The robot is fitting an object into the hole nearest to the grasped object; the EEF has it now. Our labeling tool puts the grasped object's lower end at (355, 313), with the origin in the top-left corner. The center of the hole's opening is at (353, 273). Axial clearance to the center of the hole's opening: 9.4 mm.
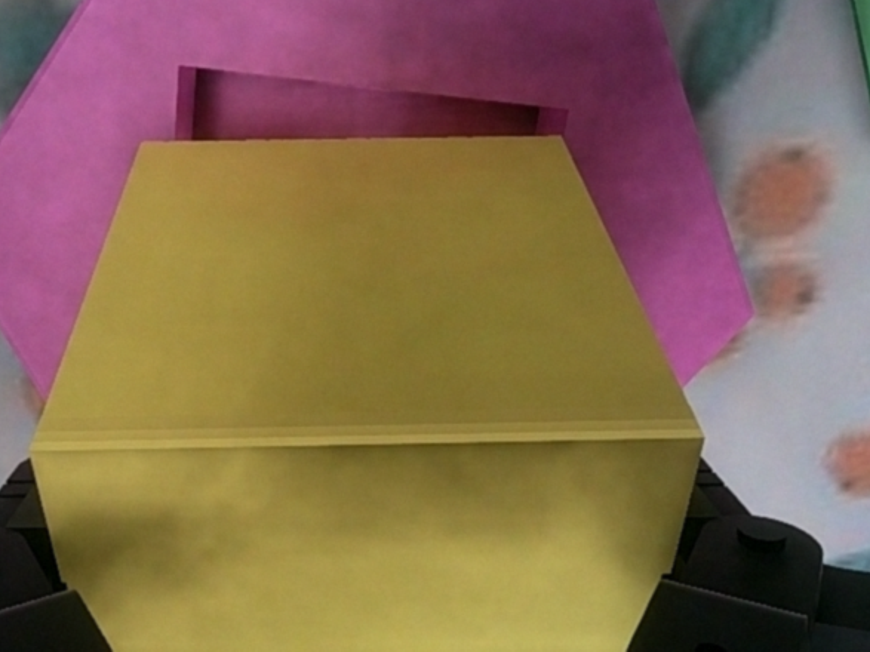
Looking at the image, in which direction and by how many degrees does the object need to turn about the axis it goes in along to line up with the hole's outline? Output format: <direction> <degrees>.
clockwise 7

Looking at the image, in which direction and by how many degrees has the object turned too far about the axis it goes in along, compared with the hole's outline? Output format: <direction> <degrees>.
counterclockwise 7

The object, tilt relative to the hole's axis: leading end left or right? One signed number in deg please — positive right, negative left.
0

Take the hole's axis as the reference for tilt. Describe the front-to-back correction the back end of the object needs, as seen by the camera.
Leaning toward the camera

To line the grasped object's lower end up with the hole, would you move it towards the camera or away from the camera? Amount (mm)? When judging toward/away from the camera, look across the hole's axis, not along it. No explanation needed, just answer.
3.9 mm towards

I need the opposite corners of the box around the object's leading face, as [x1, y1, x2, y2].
[140, 135, 566, 456]

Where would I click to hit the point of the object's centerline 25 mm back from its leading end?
(357, 407)

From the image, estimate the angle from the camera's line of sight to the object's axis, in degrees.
37

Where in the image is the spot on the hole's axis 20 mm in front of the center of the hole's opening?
(353, 318)

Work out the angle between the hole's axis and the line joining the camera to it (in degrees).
23

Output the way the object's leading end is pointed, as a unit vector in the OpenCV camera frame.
[-0.01, -0.53, 0.85]

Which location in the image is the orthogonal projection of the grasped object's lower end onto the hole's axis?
(353, 293)

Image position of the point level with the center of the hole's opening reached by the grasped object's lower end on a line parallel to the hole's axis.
(354, 291)

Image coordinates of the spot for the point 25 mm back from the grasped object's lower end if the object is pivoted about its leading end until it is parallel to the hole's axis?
(356, 380)

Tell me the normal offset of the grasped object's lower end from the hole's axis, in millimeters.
3.9
